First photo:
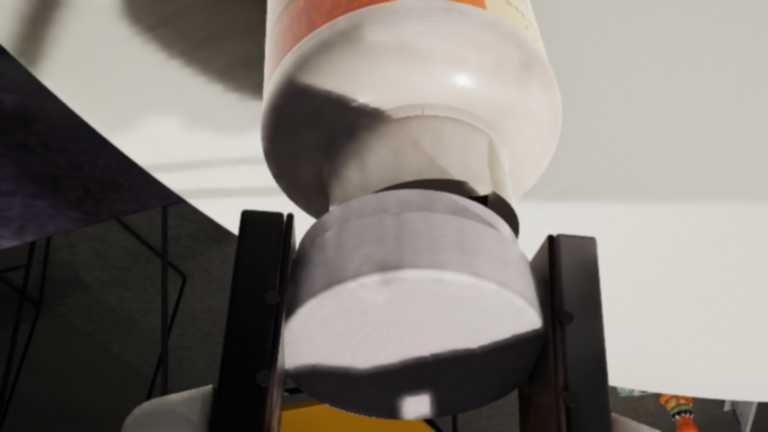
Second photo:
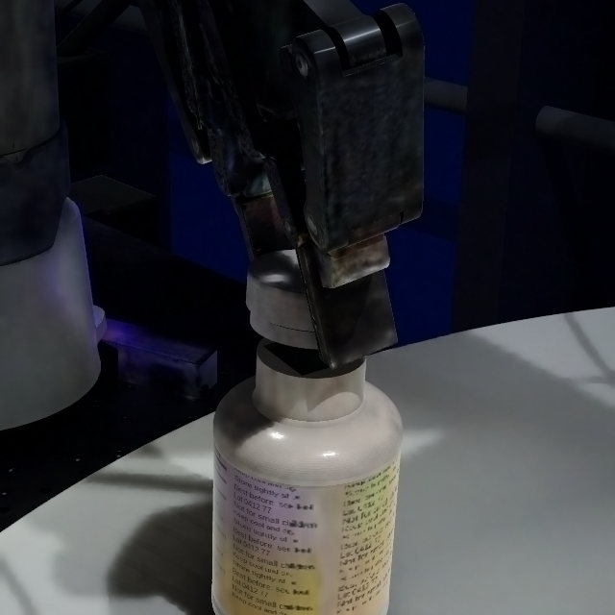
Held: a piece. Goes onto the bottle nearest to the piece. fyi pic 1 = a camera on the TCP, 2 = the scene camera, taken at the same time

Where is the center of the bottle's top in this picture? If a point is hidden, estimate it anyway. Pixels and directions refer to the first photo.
[425, 241]
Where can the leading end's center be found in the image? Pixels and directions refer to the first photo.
[407, 268]
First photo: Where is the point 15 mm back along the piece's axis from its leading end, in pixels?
[411, 347]
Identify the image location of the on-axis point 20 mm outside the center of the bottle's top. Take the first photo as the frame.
[438, 345]
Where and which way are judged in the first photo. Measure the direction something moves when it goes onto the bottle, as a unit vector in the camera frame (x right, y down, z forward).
[-0.07, -0.78, 0.63]
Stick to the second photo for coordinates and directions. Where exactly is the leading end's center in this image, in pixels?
[312, 324]
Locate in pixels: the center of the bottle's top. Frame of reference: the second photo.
[311, 351]
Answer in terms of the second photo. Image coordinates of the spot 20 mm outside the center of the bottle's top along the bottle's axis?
[314, 289]
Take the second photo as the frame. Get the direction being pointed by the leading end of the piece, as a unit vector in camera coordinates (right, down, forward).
[-0.07, 0.93, 0.37]
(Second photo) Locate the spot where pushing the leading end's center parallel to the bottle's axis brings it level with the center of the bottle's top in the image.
[311, 344]
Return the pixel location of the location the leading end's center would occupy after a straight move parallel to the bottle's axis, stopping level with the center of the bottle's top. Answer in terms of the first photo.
[404, 235]
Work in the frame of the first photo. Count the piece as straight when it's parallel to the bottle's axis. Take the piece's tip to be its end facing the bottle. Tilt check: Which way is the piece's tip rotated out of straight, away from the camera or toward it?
The tip is rotated 4° away from the camera.
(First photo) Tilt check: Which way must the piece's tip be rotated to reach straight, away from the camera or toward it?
The tip must be rotated 4° toward the camera.
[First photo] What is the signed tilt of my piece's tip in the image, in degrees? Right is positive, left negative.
3°
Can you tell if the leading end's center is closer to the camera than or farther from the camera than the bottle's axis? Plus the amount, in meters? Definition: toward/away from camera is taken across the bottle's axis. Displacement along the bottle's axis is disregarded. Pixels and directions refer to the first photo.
closer, 0.002 m
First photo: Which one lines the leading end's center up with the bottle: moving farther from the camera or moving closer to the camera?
farther
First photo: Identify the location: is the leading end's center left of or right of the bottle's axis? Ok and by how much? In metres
left, 0.003 m
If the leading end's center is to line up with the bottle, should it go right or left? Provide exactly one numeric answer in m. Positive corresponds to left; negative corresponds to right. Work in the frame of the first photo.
-0.003
